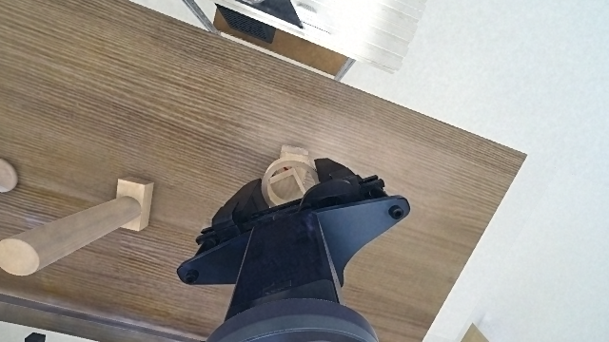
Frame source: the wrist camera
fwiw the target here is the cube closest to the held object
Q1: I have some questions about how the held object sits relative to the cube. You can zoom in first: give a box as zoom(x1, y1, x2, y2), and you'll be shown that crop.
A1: zoom(210, 80, 360, 230)
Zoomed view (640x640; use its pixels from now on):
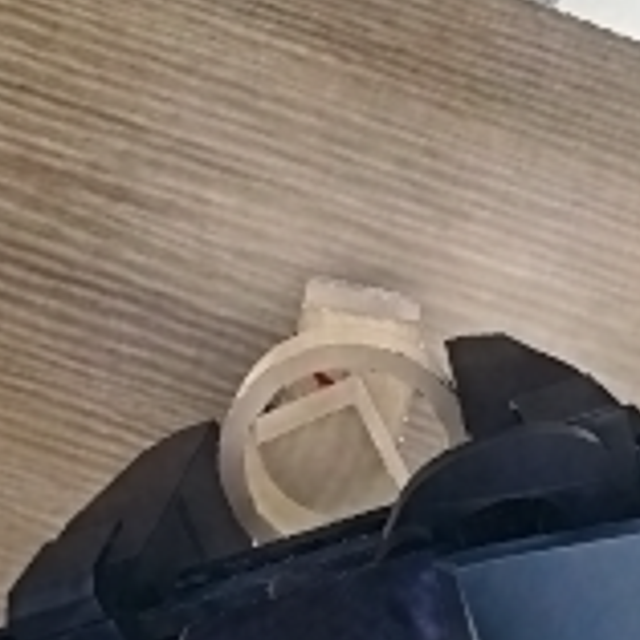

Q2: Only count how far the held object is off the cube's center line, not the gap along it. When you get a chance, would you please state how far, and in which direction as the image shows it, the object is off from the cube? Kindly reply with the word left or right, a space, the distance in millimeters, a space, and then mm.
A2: right 3.4 mm

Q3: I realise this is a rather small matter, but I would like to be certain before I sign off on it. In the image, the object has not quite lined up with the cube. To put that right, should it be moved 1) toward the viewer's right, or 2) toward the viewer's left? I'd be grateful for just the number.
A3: 2

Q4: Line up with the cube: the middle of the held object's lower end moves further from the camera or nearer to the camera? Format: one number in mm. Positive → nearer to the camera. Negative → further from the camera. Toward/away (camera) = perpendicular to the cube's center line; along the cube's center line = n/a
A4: -15.9

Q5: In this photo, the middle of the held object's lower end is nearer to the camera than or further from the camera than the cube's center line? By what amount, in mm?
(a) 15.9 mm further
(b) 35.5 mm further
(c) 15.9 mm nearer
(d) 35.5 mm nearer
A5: c

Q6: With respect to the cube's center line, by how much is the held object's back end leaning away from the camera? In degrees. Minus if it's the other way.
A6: +4.3

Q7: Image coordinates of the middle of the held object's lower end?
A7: (348, 435)

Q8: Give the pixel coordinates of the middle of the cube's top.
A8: (320, 492)

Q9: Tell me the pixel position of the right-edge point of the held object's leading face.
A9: (462, 452)

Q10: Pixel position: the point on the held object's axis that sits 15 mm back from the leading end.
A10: (348, 465)

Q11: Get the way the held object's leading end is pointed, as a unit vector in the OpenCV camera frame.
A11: [-0.06, -0.28, 0.96]

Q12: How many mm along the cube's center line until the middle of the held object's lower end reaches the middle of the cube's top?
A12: 12.2 mm

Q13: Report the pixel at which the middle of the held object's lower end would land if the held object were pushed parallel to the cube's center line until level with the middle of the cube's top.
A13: (350, 419)
